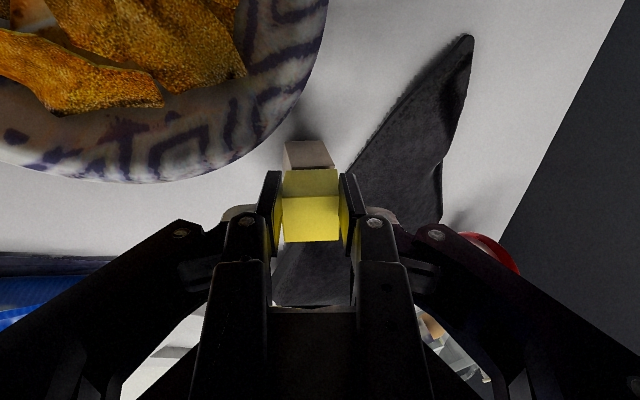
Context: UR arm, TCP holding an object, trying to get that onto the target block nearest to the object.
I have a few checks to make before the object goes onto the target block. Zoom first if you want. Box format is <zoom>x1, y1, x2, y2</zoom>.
<zoom>240, 150, 340, 250</zoom>
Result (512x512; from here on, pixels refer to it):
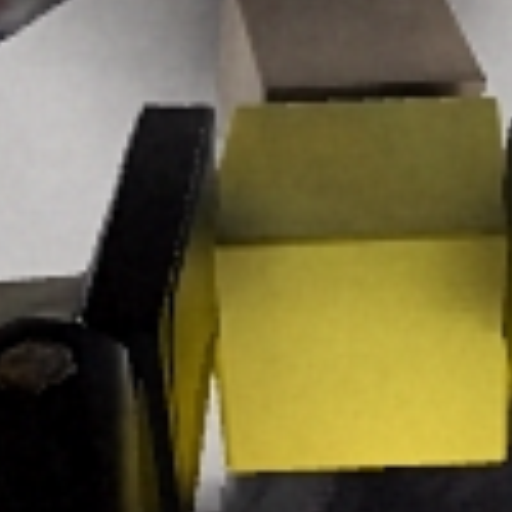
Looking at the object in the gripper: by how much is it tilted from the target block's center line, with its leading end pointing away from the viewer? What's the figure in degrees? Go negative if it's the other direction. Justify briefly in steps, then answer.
Leading end at [368, 209]
20 mm back along its center line: [371, 310]
If it were straight, that would be at [418, 332]
The difference has a component of 31.3 px toward the viewer
At about 6.2 px/mm, that's 31.3 / 6.2 = 5.0 mm
Its back end leans asin(5.0 / 20) = 14° that way, so its leading end points away from the viewer
Answer: 14
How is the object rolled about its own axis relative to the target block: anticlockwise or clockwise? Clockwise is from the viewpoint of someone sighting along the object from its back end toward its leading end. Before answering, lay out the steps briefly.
Across its leading end, its midline runs from [240, 214] to [496, 205]
Matched to the target block, that would run from [240, 198] to [494, 220]
So it's rolled about 8° anticlockwise
Answer: Anticlockwise
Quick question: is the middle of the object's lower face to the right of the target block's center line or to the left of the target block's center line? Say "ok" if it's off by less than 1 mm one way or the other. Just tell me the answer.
Left
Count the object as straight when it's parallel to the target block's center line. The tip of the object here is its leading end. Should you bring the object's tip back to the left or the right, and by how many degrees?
The left, 11°
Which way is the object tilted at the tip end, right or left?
Right
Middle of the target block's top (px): [368, 158]
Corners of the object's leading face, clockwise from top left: [229, 101], [498, 92], [493, 306], [251, 315]
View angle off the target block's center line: 43°
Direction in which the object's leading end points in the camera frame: [-0.04, -0.55, 0.83]
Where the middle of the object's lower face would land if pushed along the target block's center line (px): [353, 171]
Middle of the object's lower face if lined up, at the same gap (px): [384, 196]
